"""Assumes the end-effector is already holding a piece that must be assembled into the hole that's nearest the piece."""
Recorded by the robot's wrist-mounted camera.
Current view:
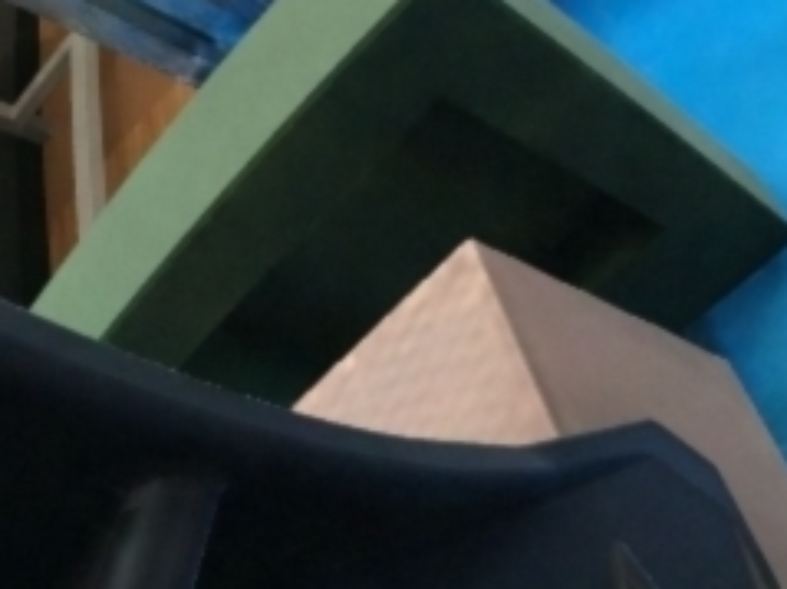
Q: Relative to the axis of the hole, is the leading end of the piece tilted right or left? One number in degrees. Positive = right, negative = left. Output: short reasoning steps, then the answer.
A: Leading end at [474, 430]
10 mm back along its center line: [497, 489]
If it were straight, that would be at [503, 489]
The difference has a component of 4.9 px left
At about 7.17 px/mm, that's 4.9 / 7.17 = 0.7 mm
Its rear end leans asin(0.7 / 10) = 4° that way, so its leading end points right
Answer: 4
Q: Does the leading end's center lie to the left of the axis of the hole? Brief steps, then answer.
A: Leading end at [474, 430], hole at [434, 296]
Gap along the axis ≈ 23.1 mm
Pushed straight in, it lands at [415, 307]
Its miss has a component of 21.7 px left
Scale that way ≈ 6.44 px/mm
Offset = 21.7 / 6.44 = 3.4 mm
Answer: yes
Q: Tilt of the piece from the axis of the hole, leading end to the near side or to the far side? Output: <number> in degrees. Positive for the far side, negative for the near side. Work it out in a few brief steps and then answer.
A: If it were straight, the piece would be seen about 66° from end-on
It's seen about 61° from end-on
Its rear end leans 66 - 61 = 5° to the near side, so its leading end points to the far side
Answer: 5
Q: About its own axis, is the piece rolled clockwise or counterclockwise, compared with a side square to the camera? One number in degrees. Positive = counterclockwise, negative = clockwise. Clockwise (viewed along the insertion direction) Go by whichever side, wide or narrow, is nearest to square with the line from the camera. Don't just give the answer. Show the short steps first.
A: Across its leading end, its midline runs from [352, 530] to [622, 308]
Square to the camera, that would run from [289, 500] to [658, 358]
So it's rolled about 34° counterclockwise
Answer: 34
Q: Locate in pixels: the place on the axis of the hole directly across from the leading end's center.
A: [495, 419]
